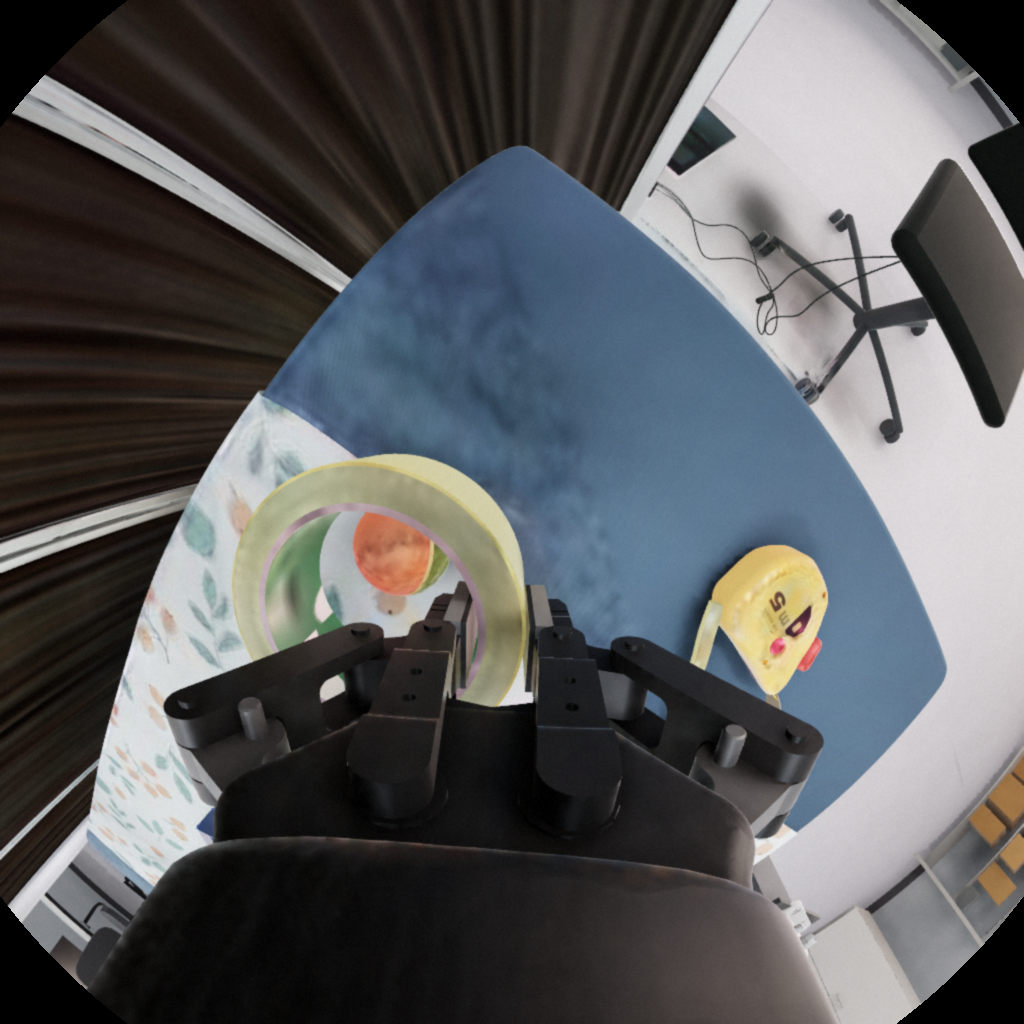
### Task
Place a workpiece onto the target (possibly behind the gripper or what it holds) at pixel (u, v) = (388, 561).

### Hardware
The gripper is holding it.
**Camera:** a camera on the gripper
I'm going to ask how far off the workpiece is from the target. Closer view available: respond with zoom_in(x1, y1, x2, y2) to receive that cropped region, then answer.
zoom_in(260, 390, 600, 730)
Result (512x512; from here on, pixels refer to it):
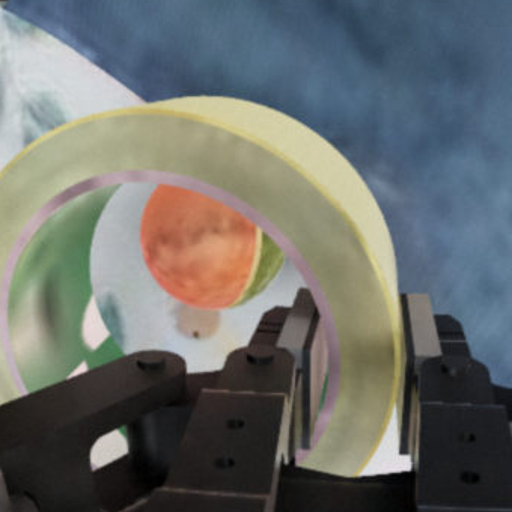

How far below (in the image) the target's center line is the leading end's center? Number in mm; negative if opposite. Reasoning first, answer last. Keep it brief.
Leading end at (210, 284), target at (192, 257)
Gap along the axis ≈ 10.3 mm
Pushed straight on, it lands at (219, 272)
Its miss has a component of 13.8 px down in the image
Scale that way ≈ 3.24 px/mm
Offset = 13.8 / 3.24 = 4.3 mm
So: +4.3

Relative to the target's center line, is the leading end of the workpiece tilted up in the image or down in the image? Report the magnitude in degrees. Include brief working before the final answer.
Leading end at (210, 284)
30 mm back along its center line: (179, 324)
If it were straight, that would be at (178, 326)
The difference has a component of 2.7 px up in the image
At about 3.87 px/mm, that's 2.7 / 3.87 = 0.7 mm
Its tail end leans asin(0.7 / 30) = 1° that way, so its leading end points down in the image
So: 1 degree down

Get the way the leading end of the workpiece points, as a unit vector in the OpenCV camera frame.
[0.01, -0.18, 0.98]

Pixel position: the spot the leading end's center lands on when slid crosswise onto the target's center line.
(182, 268)
